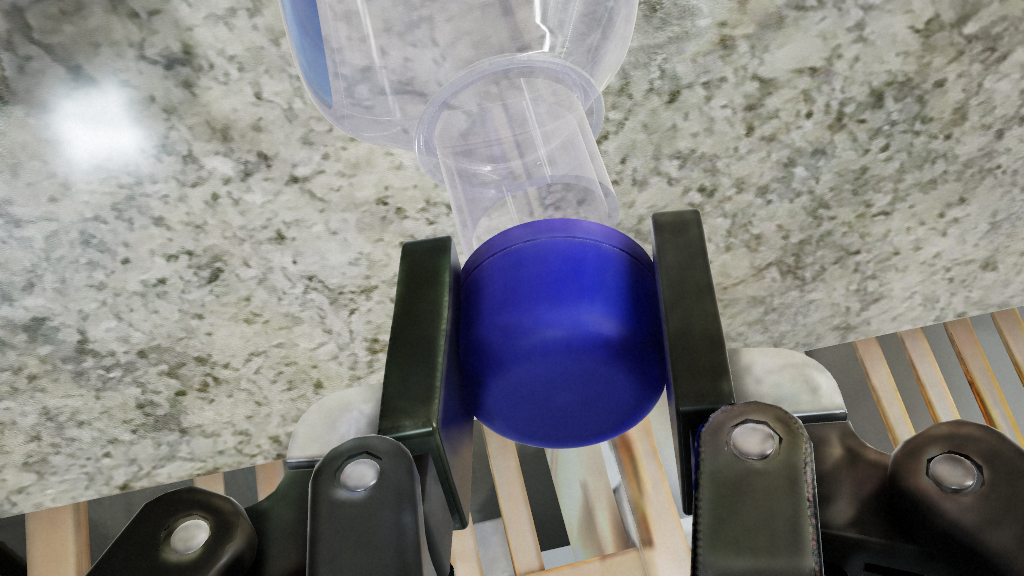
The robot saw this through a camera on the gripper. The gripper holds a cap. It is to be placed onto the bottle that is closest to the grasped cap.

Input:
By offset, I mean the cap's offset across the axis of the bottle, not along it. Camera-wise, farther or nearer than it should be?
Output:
Farther
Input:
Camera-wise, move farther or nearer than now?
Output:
Nearer
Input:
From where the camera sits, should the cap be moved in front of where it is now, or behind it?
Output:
in front
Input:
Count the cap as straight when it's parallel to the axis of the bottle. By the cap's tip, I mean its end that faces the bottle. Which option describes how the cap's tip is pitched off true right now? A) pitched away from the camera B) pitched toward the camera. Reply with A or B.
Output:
A
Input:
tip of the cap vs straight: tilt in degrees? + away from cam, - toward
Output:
+13°
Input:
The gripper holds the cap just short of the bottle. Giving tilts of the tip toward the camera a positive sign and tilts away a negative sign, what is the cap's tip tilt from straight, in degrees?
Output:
-13°
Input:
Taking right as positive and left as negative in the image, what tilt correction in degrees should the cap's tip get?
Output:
-10°
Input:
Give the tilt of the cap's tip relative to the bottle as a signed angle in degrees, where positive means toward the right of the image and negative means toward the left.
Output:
+10°
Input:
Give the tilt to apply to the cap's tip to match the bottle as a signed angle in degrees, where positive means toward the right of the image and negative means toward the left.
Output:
-10°
